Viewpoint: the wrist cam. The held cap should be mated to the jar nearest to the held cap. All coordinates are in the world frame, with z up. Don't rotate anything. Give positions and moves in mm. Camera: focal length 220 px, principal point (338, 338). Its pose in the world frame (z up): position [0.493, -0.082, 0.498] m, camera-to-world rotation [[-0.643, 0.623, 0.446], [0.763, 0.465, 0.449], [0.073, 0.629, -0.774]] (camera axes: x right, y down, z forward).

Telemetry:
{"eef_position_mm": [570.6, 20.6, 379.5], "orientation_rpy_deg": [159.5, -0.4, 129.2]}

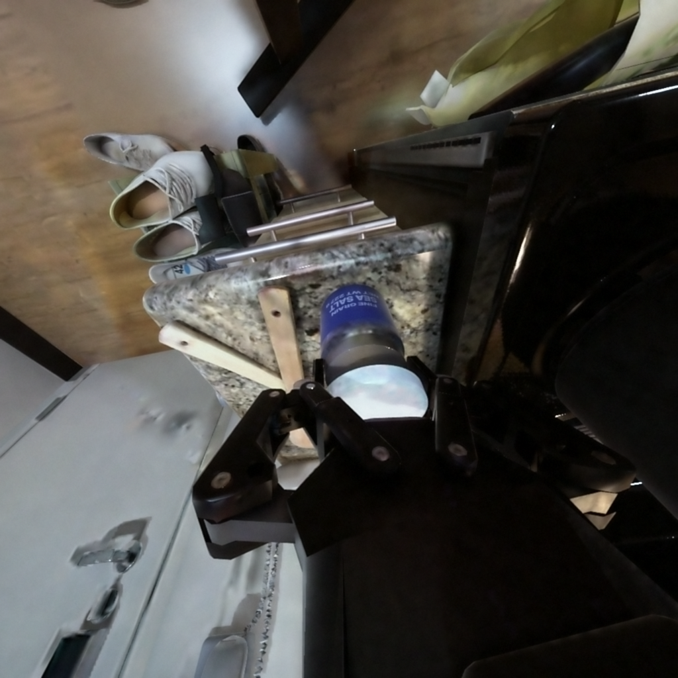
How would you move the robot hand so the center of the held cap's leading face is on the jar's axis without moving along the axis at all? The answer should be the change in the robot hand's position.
[-2.0, -3.3, 0.0]
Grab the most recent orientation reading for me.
[159.5, -0.4, 129.2]
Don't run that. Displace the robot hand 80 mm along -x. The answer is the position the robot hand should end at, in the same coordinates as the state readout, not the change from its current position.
[490.6, 20.6, 379.5]
